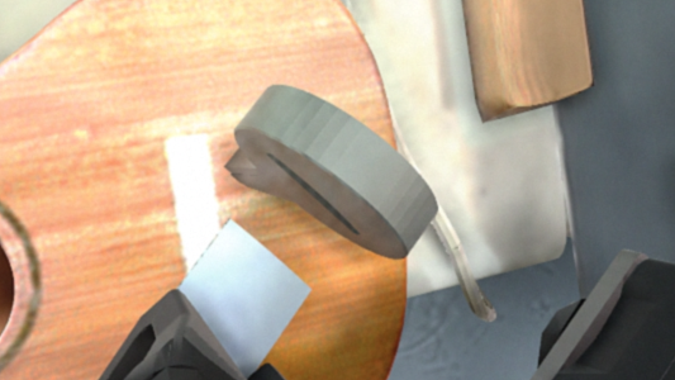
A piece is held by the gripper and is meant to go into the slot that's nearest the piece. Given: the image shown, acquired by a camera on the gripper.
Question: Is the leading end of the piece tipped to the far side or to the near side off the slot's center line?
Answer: Far side
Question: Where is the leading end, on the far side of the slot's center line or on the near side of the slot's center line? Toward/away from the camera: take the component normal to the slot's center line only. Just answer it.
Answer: Far side
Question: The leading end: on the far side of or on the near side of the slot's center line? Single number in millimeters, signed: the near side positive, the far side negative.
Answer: -6.1
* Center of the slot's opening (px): x=316, y=195
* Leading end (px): x=271, y=254
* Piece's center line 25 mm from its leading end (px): x=221, y=324
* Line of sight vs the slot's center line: 78.0 degrees
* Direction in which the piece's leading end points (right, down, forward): [0.58, -0.77, 0.25]
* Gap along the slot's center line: 20.9 mm
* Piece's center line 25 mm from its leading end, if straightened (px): x=219, y=324
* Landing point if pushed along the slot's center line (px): x=313, y=199
